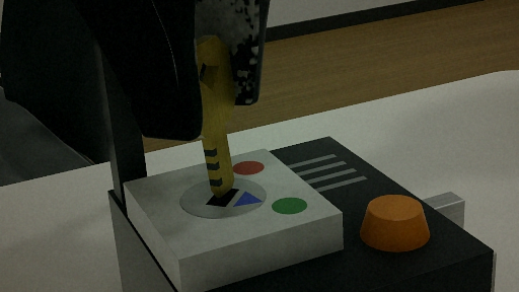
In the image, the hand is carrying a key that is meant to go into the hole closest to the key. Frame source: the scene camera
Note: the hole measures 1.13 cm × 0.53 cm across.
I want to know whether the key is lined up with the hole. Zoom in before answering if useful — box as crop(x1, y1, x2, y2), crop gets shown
crop(150, 80, 320, 250)
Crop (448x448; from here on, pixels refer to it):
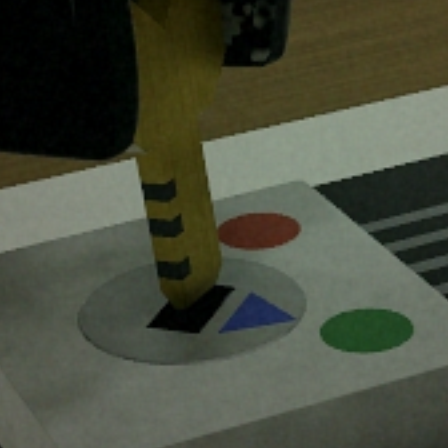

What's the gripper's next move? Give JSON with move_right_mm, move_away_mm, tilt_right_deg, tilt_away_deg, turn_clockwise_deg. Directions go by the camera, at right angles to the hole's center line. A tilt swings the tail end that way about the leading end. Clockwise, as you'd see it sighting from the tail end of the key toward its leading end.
{"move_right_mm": -0.6, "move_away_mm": -2.2, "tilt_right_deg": 5, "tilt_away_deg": -2, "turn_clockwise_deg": -8}

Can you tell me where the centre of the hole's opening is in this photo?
(191, 307)

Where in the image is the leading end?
(195, 296)

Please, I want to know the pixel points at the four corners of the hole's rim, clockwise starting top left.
(188, 284), (230, 289), (195, 331), (152, 325)

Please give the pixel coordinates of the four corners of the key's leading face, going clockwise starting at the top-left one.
(168, 310), (202, 280), (222, 282), (187, 312)

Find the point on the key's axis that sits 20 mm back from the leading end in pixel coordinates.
(170, 156)

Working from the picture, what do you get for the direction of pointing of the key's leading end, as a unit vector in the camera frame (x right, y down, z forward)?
[0.15, 0.91, 0.38]

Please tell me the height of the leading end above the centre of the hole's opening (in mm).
0.4

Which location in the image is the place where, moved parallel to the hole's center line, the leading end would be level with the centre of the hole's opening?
(195, 299)

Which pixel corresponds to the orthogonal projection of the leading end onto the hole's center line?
(191, 304)
